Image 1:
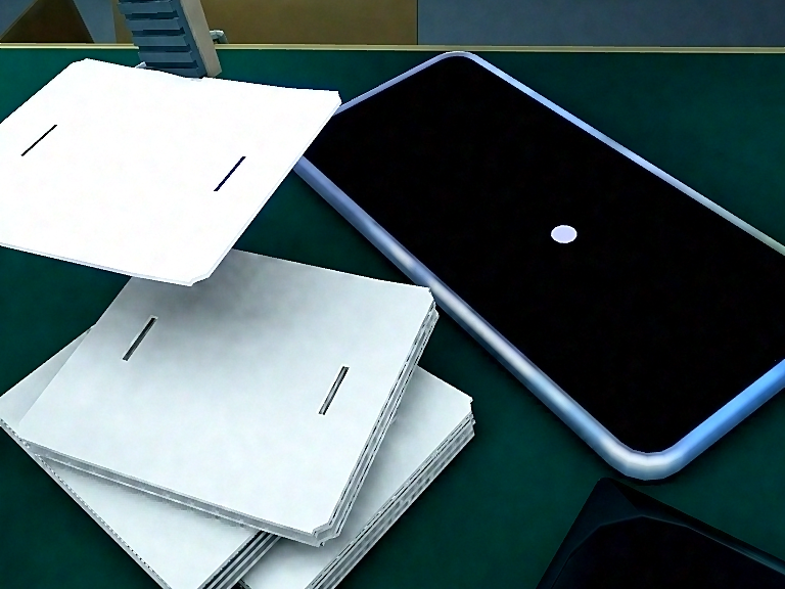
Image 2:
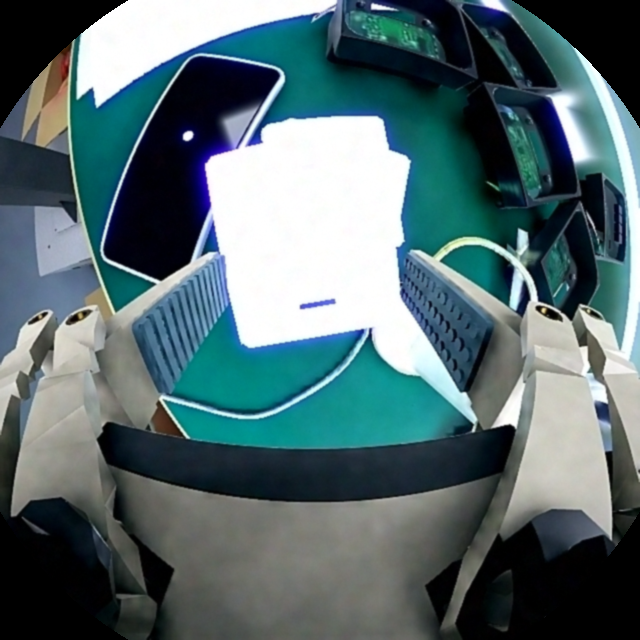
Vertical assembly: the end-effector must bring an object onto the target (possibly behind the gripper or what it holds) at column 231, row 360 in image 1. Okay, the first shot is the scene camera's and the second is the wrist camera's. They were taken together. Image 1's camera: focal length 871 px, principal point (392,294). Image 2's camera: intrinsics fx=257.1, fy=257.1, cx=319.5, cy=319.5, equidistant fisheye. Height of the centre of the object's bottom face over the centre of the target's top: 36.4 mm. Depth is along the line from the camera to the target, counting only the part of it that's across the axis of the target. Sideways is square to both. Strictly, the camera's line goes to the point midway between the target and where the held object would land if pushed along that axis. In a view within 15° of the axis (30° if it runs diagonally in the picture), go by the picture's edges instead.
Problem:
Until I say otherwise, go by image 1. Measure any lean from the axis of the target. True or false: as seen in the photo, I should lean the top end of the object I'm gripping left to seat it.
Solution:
True

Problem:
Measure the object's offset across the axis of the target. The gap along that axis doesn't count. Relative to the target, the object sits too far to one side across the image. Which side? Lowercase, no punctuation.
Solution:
left

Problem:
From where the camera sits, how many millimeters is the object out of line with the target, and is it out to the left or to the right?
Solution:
2 mm, to the left

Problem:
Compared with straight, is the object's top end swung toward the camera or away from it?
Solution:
The top end is swung away from the camera.

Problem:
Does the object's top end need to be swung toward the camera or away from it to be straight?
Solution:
The top end needs to be swung toward the camera.

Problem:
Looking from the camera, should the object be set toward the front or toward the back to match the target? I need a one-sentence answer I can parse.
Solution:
It should be set toward the front.

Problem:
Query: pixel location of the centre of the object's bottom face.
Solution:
(131,158)

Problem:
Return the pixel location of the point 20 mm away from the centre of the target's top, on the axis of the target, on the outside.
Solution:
(207,303)

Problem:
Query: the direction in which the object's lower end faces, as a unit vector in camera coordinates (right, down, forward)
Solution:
[0.10, 0.71, 0.70]

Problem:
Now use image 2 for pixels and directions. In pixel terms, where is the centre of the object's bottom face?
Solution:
(306,236)

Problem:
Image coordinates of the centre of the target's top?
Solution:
(335,181)

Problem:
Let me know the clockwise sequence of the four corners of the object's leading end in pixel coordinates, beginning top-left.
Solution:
(207,174), (378,145), (400,305), (239,333)

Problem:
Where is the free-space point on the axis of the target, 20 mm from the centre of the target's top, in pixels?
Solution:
(343,171)

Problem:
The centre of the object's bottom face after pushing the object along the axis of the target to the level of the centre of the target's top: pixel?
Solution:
(301,238)

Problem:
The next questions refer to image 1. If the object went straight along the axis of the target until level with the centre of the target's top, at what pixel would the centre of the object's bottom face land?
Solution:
(180,270)

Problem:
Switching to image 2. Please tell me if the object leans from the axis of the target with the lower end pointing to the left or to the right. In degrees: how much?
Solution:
3° right

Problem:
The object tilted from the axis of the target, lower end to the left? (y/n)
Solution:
no
